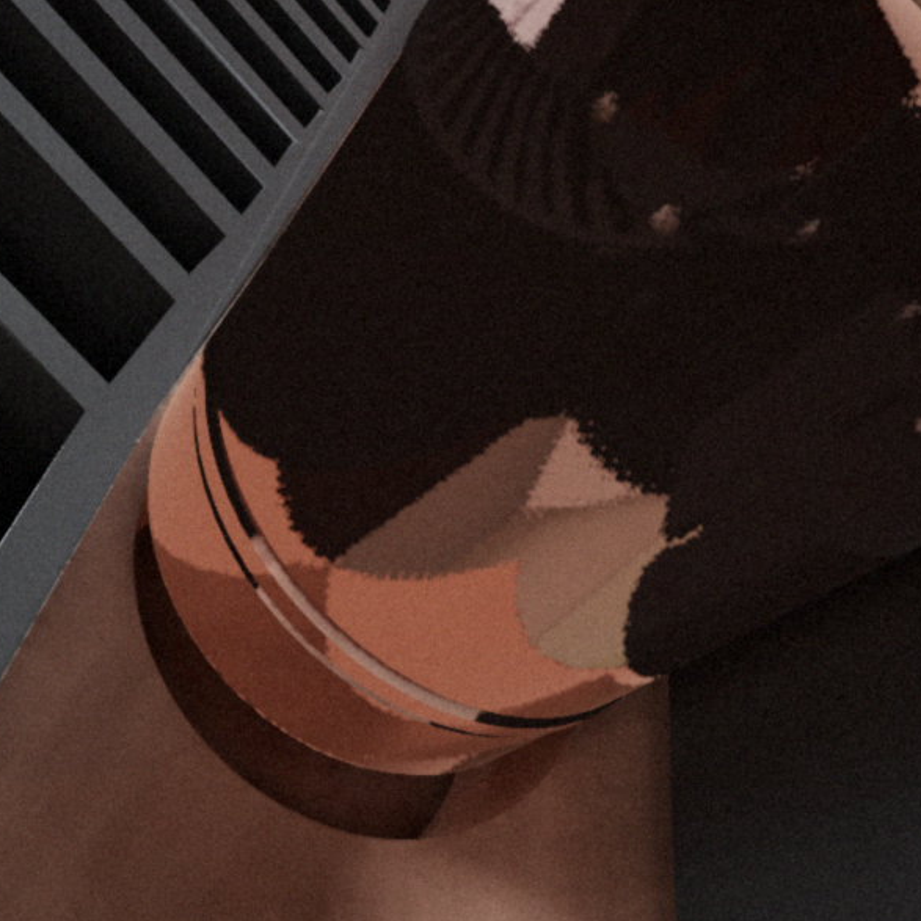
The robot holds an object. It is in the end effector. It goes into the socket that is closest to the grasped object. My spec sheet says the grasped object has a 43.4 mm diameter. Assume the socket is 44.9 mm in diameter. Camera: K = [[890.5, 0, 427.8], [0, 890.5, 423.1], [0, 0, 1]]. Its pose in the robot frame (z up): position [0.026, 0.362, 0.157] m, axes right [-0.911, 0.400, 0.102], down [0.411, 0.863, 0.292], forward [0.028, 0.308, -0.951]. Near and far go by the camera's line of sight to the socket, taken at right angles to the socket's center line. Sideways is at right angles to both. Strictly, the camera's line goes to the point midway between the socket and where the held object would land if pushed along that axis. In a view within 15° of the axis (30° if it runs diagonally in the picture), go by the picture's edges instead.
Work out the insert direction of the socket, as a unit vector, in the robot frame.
[0.67, 0.50, -0.55]
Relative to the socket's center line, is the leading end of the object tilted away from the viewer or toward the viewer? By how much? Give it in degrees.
4 deg toward
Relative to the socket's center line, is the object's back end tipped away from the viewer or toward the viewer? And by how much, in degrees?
4 deg away
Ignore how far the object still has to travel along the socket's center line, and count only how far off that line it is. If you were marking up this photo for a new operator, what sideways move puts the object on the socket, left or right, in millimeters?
Right, 3.0 mm
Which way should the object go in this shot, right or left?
It should go right.
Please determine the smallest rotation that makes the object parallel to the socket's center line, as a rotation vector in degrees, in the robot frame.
[0, 4, 4]
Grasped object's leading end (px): (378, 533)
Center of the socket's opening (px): (385, 573)
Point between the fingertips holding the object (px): (588, 214)
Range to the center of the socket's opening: 8.3 cm
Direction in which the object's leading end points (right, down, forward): [-0.54, 0.54, 0.64]
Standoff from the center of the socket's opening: 2.9 mm
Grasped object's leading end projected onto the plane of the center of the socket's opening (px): (364, 547)
